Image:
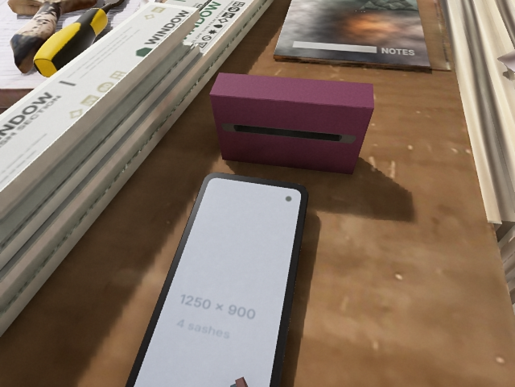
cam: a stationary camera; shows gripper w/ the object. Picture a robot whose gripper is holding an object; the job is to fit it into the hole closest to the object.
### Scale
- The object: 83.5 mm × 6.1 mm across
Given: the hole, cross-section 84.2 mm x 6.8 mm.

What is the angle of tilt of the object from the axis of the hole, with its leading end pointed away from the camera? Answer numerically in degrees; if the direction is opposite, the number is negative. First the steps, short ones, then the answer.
If it were straight, the object would be seen about 52° from end-on
It's seen about 56° from end-on
Its back end leans 56 - 52 = 4° farther from the camera, so its leading end points closer to the camera
=> -4

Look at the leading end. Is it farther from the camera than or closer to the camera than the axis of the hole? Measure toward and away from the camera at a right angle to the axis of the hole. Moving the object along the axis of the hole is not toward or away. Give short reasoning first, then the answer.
Leading end at (257, 179), hole at (286, 132)
Gap along the axis ≈ 30.2 mm
Pushed straight in, it lands at (263, 151)
Its miss has a component of 22.8 px farther from the camera
Scale that way ≈ 0.89 px/mm
Offset = 22.8 / 0.89 = 25.6 mm
=> farther

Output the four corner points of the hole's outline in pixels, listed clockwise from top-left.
(233, 124), (342, 135), (340, 141), (234, 131)

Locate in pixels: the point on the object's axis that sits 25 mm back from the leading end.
(249, 206)

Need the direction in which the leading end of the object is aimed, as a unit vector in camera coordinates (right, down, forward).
[0.21, -0.83, 0.51]

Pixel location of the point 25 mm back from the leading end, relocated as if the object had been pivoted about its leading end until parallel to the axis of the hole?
(250, 205)

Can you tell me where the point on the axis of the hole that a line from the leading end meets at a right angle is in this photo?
(280, 161)
